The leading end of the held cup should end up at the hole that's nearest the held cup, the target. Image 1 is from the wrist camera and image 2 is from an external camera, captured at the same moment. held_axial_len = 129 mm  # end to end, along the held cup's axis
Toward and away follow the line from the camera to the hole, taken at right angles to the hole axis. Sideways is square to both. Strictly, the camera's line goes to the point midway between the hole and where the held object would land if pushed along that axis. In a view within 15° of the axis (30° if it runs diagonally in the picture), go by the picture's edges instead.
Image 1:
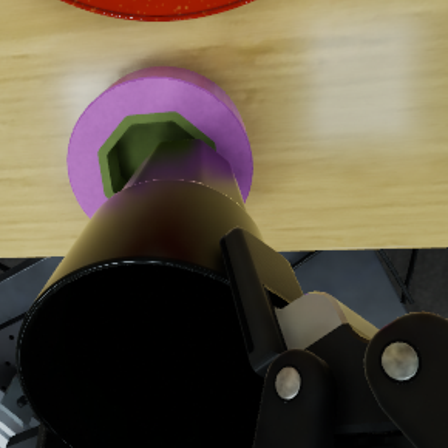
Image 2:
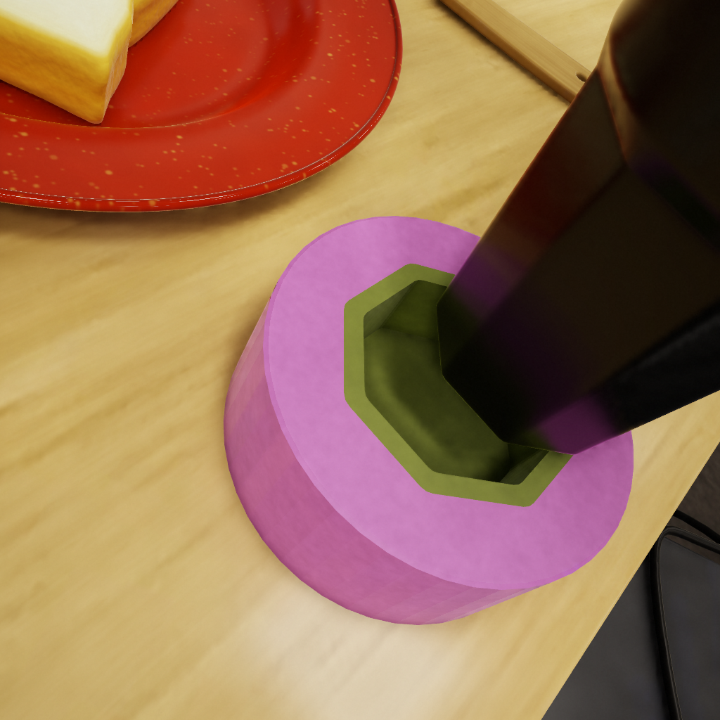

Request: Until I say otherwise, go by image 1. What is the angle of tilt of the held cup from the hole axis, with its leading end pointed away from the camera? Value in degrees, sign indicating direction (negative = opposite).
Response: 0

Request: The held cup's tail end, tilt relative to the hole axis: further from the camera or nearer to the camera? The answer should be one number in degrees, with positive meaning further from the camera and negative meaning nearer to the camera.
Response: 0

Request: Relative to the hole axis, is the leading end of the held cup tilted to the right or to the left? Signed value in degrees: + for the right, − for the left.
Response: 1

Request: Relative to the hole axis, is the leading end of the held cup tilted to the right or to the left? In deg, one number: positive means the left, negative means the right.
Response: -1

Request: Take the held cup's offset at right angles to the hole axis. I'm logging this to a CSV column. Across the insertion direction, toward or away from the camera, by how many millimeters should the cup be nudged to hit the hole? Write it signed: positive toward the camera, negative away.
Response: 2.4

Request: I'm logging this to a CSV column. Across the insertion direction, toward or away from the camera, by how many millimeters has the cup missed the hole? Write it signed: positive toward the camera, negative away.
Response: -2.4
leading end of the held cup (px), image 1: [184, 183]
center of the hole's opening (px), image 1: [157, 170]
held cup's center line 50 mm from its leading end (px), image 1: [177, 230]
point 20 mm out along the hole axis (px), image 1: [153, 185]
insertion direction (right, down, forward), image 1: [0.10, -0.33, 0.94]
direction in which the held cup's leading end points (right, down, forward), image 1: [0.11, -0.33, 0.94]
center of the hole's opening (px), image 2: [465, 375]
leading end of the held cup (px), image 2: [523, 359]
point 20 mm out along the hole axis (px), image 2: [510, 333]
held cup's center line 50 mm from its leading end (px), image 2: [668, 236]
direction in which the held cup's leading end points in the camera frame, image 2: [-0.38, 0.49, 0.79]
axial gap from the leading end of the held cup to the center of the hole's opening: 0.0046 m
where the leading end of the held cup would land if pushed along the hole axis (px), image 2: [513, 368]
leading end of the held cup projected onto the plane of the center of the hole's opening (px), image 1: [185, 180]
